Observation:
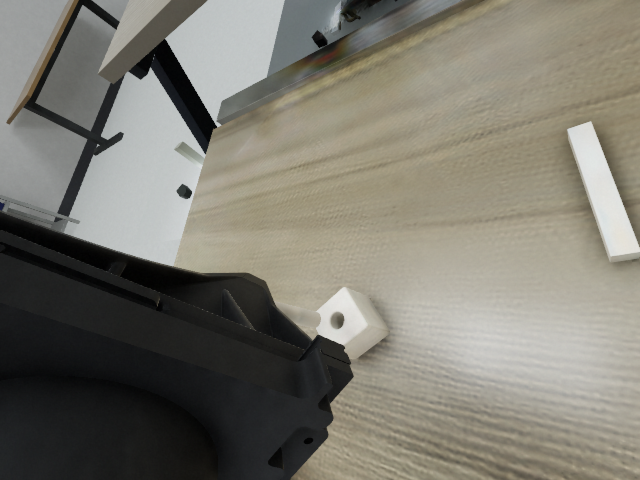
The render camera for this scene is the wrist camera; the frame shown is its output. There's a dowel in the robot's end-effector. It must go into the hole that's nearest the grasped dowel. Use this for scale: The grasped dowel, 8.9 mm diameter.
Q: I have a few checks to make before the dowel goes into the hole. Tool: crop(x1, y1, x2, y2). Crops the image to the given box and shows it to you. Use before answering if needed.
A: crop(270, 270, 370, 370)
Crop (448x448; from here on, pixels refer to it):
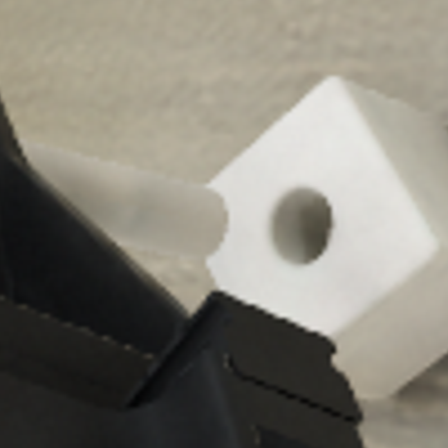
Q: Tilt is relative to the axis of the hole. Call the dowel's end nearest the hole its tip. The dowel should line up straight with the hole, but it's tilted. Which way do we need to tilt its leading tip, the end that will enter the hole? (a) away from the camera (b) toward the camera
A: a
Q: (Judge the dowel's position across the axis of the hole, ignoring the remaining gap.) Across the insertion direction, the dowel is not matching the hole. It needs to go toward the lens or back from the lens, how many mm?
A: Toward the lens, 2.6 mm.
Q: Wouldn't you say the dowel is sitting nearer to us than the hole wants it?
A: No
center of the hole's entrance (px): (298, 225)
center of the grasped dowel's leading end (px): (204, 224)
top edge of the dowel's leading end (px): (212, 188)
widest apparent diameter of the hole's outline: 81 px
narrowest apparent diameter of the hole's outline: 64 px
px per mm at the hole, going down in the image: 7.9
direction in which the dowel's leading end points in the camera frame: [0.70, 0.32, 0.64]
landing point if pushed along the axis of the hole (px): (277, 243)
